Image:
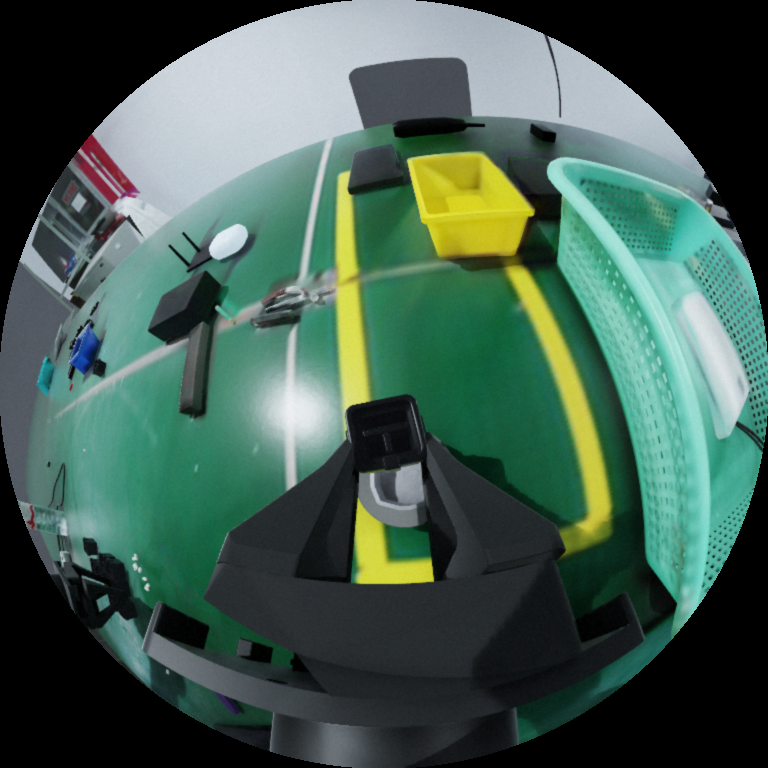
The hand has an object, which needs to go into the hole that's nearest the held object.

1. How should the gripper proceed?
Tilt the object's tail end 7.7° left and 3.1° toward the bottom of the picture, pivoting on its leading end. Shift the object 3 mm right and 16 mm toward the bottom of the picture. Then slide it straight in.
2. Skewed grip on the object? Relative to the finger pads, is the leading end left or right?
right
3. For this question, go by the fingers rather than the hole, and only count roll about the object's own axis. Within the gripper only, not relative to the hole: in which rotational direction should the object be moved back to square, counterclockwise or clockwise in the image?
Clockwise
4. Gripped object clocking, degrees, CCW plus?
+10.2°
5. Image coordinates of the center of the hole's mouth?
(403, 477)
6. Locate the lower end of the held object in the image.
(388, 443)
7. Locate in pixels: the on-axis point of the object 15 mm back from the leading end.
(386, 436)
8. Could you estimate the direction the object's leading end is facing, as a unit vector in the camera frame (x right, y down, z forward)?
[0.06, 0.40, 0.91]
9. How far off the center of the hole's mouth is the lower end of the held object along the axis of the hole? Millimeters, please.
Hard to tell from nearly end-on: probably 26 to 43 mm. A side view would settle it.
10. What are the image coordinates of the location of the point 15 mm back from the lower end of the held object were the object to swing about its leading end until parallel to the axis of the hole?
(381, 438)
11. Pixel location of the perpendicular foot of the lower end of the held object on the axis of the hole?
(394, 477)
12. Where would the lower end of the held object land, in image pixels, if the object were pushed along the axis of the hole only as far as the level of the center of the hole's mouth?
(398, 450)
